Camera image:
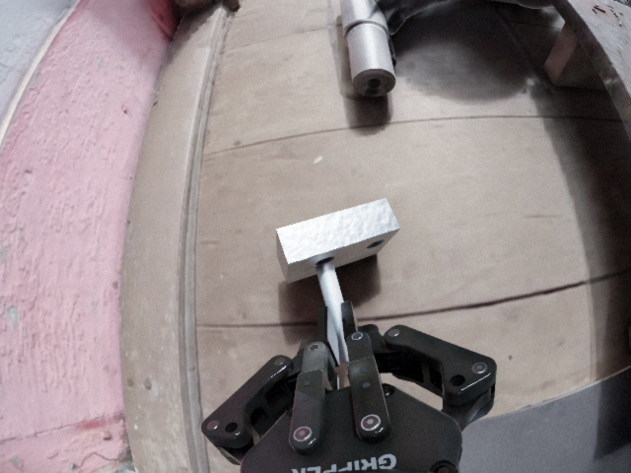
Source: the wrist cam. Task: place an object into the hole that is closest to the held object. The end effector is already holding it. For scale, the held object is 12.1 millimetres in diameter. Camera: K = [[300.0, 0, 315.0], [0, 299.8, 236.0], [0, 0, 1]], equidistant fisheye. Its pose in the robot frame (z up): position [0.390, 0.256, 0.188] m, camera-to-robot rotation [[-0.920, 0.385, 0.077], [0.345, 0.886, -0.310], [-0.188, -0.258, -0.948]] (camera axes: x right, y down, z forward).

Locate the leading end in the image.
(324, 264)

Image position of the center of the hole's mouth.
(325, 261)

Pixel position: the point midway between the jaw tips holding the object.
(338, 317)

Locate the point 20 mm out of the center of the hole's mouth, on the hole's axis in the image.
(335, 288)

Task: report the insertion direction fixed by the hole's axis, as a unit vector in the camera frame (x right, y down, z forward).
[-0.35, -0.89, 0.31]

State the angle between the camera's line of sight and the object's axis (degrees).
80°

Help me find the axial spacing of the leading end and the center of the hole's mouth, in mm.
2.1 mm

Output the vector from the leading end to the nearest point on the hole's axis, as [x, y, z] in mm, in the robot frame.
[-1.6, 0.0, 0.2]

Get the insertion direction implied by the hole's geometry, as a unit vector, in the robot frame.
[0.00, -1.00, 0.00]

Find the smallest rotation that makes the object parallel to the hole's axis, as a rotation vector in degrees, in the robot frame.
[1, 0, 6]

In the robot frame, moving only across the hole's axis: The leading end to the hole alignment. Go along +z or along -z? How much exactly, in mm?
Hard to tell from this view: probably between 5.0 mm -z and 7.0 mm +z. A closer look or another angle would help.

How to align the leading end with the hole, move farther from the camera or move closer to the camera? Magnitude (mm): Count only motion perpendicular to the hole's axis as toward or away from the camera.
Hard to tell from this view: probably between 8.0 mm closer and 5.0 mm farther. I'd look again from closer, or from another side.

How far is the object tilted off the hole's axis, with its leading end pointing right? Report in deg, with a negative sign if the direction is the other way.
6

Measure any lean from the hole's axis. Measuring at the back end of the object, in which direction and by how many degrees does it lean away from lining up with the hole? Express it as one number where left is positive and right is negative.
+6°
